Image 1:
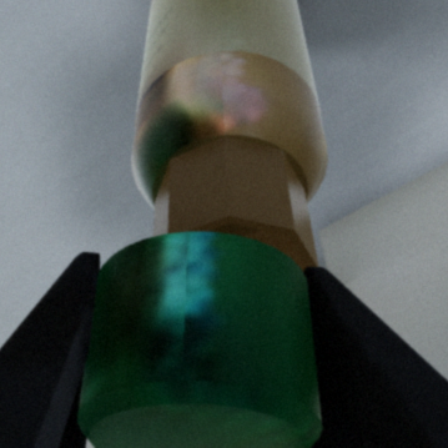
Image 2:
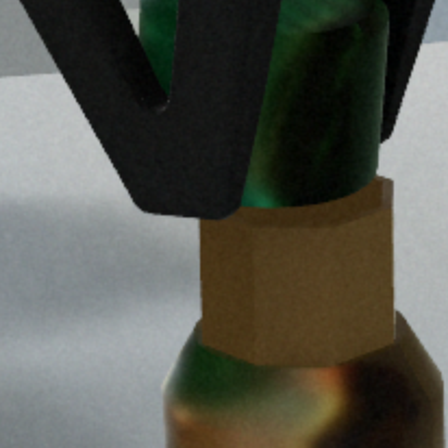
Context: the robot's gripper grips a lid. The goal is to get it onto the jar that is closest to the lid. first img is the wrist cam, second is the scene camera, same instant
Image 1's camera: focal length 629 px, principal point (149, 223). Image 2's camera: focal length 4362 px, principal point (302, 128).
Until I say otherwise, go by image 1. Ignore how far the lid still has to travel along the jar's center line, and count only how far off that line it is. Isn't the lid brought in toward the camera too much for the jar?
Yes
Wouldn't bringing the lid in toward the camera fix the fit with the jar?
No
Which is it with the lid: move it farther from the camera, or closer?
Move it farther from the camera, 3 mm.
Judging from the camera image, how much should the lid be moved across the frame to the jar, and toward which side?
5 mm toward the right
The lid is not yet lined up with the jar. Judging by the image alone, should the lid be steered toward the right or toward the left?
Toward the right
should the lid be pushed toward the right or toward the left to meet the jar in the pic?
toward the right
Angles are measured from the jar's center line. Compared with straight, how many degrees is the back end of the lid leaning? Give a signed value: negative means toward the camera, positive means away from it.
+7°
